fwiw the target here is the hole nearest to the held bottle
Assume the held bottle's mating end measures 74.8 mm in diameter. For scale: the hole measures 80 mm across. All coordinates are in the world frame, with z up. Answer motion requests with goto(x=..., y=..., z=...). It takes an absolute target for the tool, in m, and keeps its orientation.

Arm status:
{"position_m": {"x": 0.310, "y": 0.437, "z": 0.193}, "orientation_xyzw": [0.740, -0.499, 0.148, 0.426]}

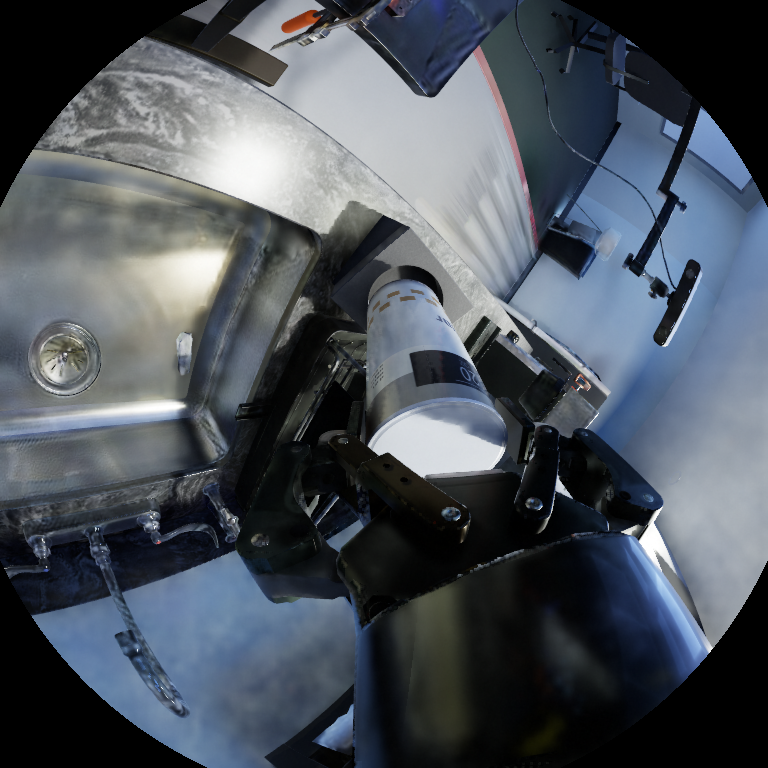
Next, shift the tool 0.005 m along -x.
goto(x=0.305, y=0.437, z=0.193)
